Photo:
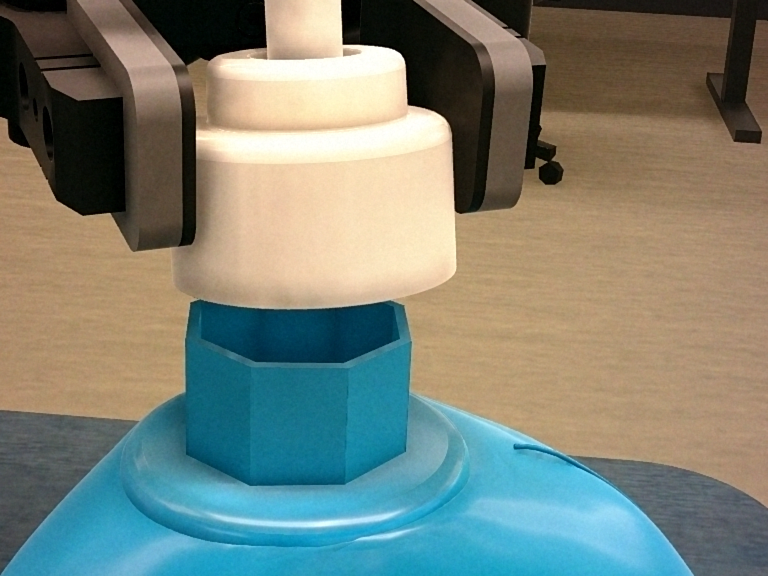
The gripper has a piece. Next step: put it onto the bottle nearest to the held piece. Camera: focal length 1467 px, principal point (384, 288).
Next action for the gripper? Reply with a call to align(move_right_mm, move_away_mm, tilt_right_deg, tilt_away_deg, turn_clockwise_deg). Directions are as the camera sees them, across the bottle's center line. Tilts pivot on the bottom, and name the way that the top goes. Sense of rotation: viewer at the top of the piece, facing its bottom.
align(-1.9, -0.1, 4, -7, 0)
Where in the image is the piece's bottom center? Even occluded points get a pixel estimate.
(314, 270)
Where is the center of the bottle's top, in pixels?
(298, 320)
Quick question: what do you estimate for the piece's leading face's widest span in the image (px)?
283 px
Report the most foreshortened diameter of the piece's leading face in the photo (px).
70 px
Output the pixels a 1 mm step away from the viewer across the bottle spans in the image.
3.1
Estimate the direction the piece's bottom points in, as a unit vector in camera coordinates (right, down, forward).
[0.03, 0.97, 0.26]
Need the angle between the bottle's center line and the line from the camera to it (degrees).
67°
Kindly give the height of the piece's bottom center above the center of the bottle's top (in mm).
7 mm
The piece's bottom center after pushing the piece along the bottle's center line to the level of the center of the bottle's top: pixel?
(313, 321)
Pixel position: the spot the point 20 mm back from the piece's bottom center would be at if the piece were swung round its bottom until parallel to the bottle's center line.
(319, 116)
